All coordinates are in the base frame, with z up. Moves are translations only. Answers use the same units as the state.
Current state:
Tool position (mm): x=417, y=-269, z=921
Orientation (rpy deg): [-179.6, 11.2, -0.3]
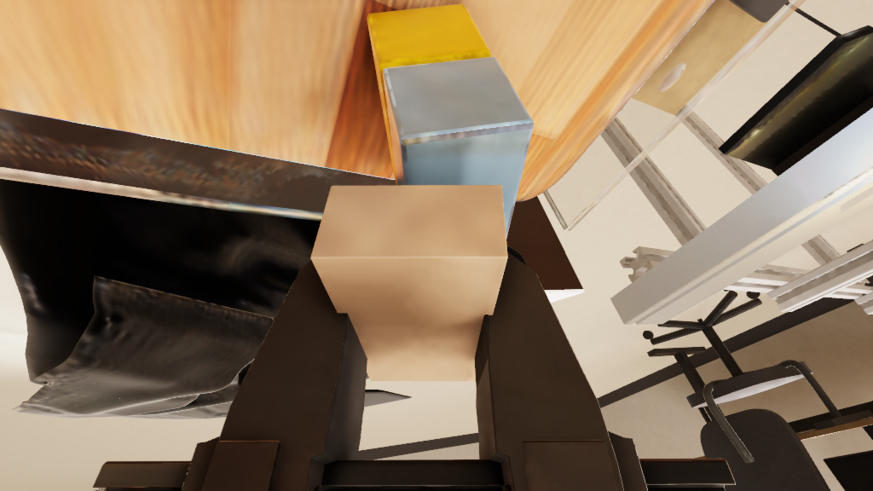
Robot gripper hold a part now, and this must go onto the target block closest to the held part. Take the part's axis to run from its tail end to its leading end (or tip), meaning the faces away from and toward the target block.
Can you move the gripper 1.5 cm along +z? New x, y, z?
x=417, y=-269, z=936

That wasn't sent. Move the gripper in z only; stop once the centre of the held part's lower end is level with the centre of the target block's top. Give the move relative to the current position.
x=0, y=0, z=-15
